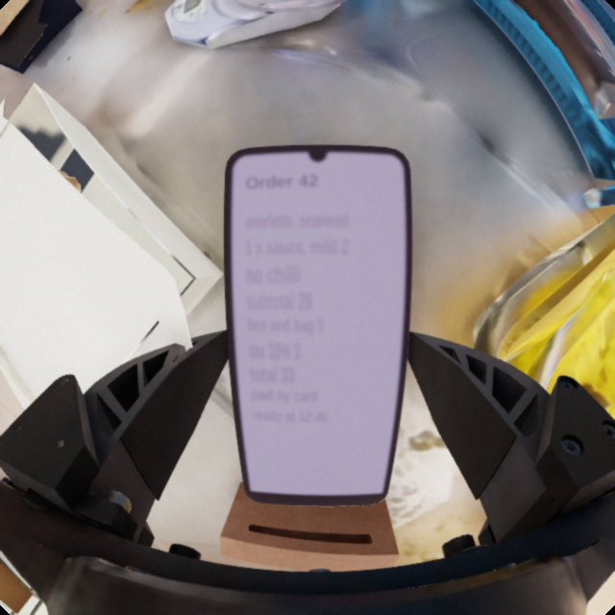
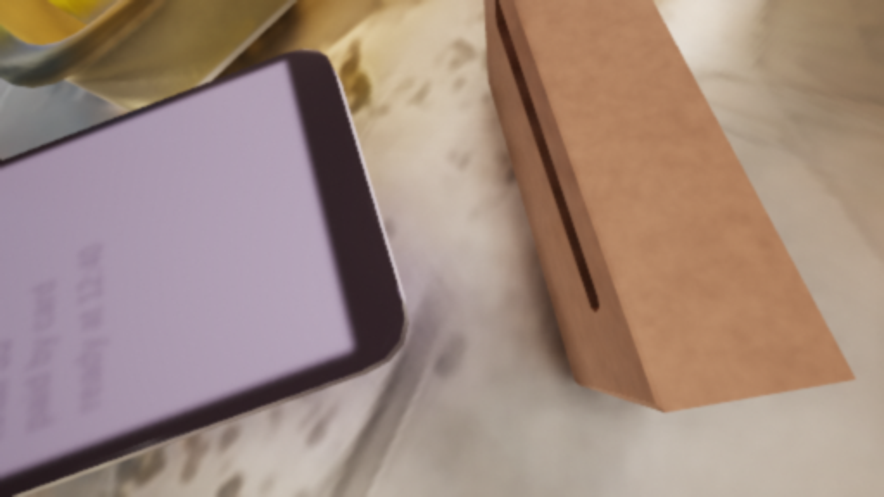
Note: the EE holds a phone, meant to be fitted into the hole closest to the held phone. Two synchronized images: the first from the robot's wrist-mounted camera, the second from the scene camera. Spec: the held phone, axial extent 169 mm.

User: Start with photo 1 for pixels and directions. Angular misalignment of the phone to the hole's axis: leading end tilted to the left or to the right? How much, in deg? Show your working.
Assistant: Leading end at (315, 503)
50 mm back along its center line: (316, 428)
If it were straight, that would be at (332, 427)
The difference has a component of 15.1 px to the left
At about 2.23 px/mm, that's 15.1 / 2.23 = 6.8 mm
Its back end leans asin(6.8 / 50) = 8° that way, so its leading end points to the right
Final answer: 8° right
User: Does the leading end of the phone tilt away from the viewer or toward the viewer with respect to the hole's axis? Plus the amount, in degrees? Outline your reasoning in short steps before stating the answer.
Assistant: If it were straight, the phone would be seen about 45° from end-on
It's seen about 43° from end-on
Its back end leans 45 - 43 = 2° toward the viewer, so its leading end points away from the viewer
Final answer: 2° away
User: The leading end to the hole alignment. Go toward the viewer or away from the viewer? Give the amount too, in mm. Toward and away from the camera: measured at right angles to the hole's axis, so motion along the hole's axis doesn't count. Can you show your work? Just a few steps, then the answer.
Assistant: Photo 1: leading end at (315, 503), hole at (311, 535)
Photo 2: leading end at (367, 173), hole at (536, 133)
Let g be the gap along the axis, d the offset away from photo 1's camera, and s the offset to the right in photo 1
s ≈ -1.9 mm
In photo 1 it looks 18.1 mm out along the axis: 0.63 g + 0.78 d + 0.01 s = 18.1
In photo 2 it looks 33.6 mm out along the axis: 0.98 g + 0.2 d + 0.09 s = 33.6
Solving: g = 35.6 mm, d = -5.5 mm
Final answer: 5.5 mm away
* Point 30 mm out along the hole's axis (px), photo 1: (319, 504)
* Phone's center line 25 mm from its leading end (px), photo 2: (253, 215)
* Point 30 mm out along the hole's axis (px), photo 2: (400, 168)
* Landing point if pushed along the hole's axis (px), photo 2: (543, 128)
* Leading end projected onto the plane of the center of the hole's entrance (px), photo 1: (306, 541)
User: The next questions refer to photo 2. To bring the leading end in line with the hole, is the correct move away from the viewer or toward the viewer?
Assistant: Away
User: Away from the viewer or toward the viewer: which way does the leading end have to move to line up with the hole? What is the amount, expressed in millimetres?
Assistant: 6.0 mm away
